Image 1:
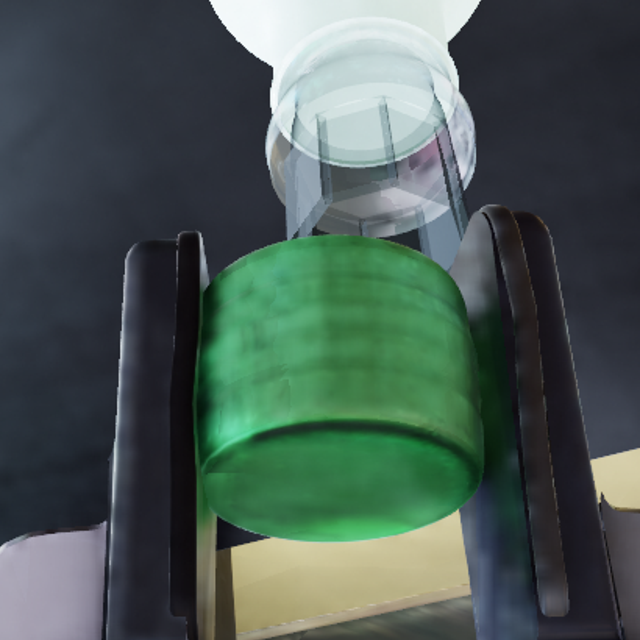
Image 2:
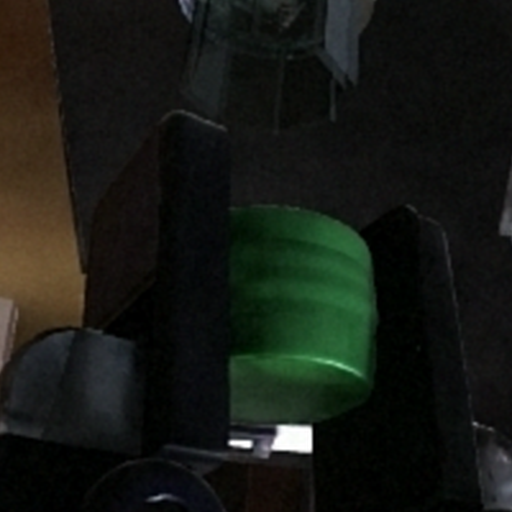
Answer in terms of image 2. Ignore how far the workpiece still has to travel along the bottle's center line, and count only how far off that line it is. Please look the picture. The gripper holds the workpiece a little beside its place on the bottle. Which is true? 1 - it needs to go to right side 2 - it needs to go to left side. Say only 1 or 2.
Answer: 2

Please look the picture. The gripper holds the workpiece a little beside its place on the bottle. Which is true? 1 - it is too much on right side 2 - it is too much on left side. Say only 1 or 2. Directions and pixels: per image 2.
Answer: 1

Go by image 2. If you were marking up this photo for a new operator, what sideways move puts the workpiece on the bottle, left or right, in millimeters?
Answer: Left, 1.9 mm

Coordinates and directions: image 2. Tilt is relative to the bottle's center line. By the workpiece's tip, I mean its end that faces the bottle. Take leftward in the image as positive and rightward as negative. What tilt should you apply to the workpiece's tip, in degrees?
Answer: -3°

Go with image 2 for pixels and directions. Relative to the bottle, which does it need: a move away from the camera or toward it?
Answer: toward

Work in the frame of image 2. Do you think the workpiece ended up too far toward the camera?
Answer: No

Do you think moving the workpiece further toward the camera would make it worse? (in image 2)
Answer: No

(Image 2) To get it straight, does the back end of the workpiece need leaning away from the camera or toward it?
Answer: Away from the camera
